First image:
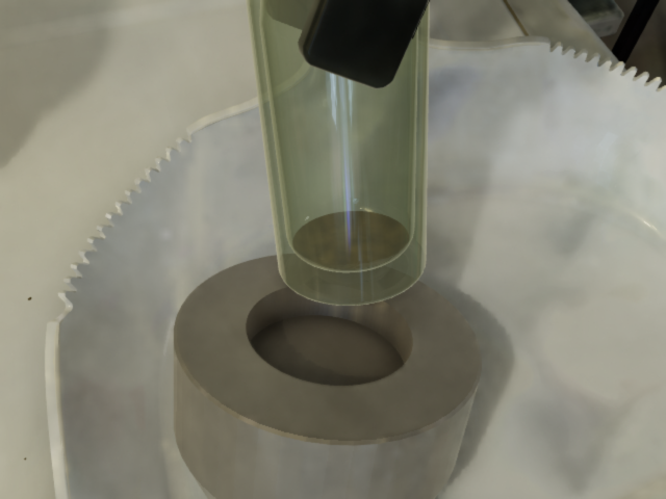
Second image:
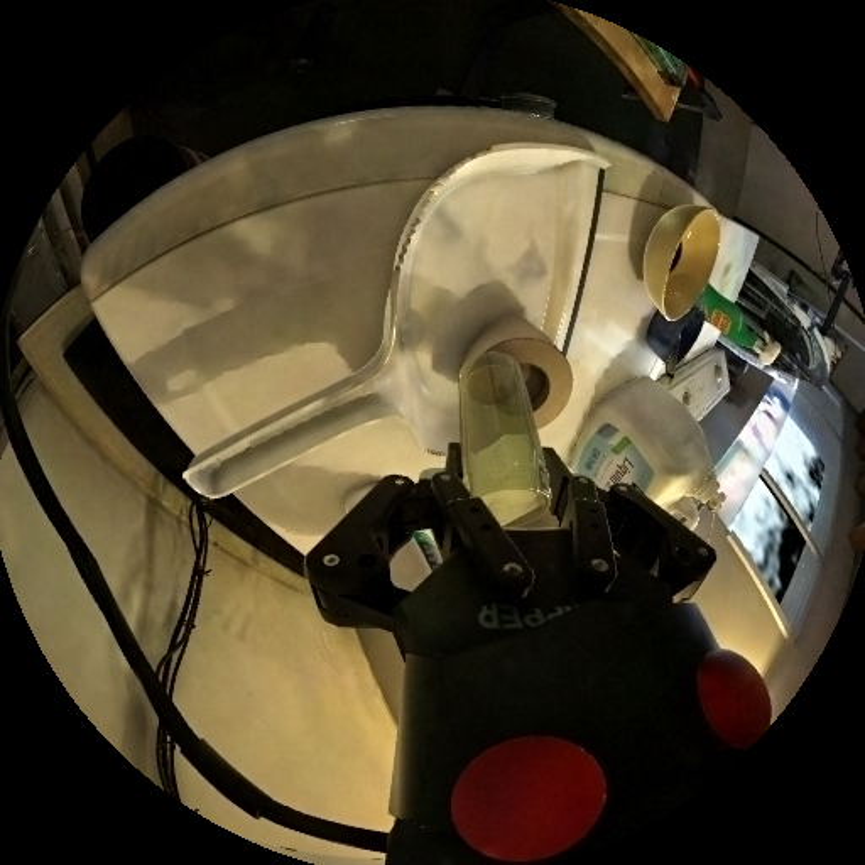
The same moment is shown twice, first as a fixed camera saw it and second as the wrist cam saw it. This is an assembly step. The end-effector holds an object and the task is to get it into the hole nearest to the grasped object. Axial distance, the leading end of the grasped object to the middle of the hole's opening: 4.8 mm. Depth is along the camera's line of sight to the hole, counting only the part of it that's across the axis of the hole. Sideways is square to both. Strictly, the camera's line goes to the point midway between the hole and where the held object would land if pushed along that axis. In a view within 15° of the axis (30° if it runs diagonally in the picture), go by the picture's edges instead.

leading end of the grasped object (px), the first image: [352, 265]
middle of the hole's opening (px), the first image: [330, 329]
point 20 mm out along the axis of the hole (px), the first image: [338, 266]
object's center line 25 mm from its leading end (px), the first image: [348, 191]
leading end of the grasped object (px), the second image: [490, 377]
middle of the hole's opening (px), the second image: [520, 390]
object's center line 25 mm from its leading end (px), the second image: [494, 401]
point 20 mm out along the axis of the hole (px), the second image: [526, 405]
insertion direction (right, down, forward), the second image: [0.03, -0.61, 0.79]
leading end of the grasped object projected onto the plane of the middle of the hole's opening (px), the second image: [489, 374]
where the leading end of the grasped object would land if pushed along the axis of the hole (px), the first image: [350, 278]
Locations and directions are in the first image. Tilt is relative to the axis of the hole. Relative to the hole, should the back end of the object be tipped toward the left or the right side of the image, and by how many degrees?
Toward the right side, 10 degrees
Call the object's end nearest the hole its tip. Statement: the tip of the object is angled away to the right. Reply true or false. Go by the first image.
true
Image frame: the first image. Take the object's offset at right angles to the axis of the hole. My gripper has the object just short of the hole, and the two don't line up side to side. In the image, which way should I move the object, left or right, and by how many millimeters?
Left, 3.6 mm
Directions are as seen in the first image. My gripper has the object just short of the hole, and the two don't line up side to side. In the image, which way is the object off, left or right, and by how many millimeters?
Right, 3.6 mm
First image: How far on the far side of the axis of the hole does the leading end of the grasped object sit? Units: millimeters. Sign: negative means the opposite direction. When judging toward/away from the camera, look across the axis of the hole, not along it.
+27.4
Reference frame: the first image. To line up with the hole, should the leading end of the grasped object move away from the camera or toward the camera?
toward
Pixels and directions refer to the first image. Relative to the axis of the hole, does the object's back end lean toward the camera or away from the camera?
toward
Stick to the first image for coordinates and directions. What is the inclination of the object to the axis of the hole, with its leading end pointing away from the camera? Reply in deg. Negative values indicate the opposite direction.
+3
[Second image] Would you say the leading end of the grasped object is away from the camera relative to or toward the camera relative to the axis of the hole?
toward
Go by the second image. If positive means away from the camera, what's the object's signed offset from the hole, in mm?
-21.4 mm
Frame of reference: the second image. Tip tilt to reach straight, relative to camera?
9° away from the camera.
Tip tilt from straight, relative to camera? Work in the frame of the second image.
9° toward the camera.
